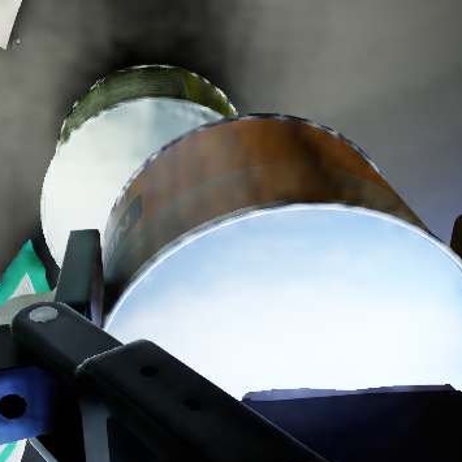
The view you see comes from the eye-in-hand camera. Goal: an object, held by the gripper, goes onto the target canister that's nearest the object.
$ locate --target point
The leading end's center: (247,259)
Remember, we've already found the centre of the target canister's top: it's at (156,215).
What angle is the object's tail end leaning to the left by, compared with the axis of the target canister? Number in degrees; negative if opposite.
+1
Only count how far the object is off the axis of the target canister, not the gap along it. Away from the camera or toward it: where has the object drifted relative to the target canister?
Toward it
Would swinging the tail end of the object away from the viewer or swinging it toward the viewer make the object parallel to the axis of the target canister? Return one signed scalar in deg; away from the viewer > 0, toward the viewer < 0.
-1
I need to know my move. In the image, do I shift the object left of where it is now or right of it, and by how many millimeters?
Left of it, 26.1 mm
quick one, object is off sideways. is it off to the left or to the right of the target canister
to the right
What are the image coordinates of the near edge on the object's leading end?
(223,117)
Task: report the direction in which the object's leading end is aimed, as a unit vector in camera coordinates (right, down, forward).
[0.02, -0.52, 0.86]
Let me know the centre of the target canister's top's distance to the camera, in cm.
25.6 cm
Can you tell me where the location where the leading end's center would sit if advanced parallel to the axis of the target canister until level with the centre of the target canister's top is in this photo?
(224,193)
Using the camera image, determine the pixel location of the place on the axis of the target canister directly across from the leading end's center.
(162,286)
